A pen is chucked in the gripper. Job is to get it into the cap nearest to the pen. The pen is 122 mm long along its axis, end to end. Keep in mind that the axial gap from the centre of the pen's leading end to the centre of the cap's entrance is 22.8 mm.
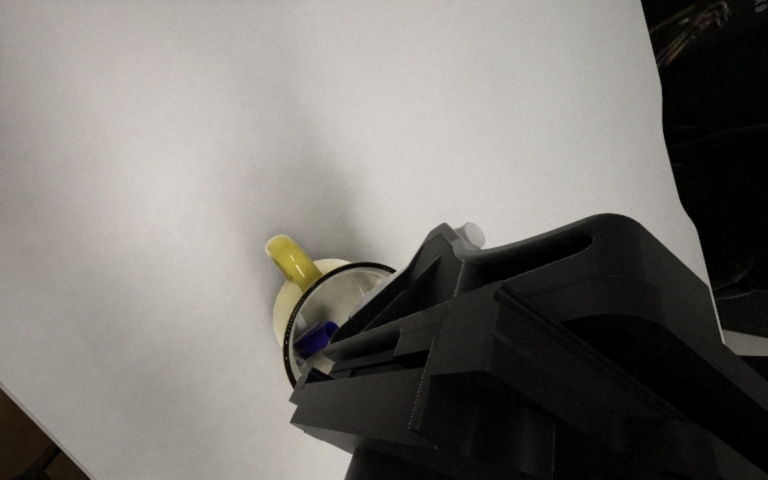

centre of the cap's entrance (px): (332, 331)
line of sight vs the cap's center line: 44°

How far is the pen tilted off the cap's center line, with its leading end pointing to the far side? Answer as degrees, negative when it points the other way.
15

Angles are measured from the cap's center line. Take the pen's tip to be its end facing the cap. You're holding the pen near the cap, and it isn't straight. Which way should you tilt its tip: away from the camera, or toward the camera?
toward

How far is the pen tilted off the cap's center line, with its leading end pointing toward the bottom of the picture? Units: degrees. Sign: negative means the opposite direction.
0
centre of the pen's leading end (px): (349, 319)
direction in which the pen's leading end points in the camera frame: [-0.53, 0.48, 0.70]
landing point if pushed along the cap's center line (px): (330, 332)
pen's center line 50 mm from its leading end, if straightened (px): (399, 285)

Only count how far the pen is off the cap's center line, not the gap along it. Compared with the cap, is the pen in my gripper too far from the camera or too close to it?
It's too close to the camera.

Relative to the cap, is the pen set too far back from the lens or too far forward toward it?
Too far forward toward the lens, 2.7 mm.
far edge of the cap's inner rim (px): (337, 327)
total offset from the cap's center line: 2.7 mm
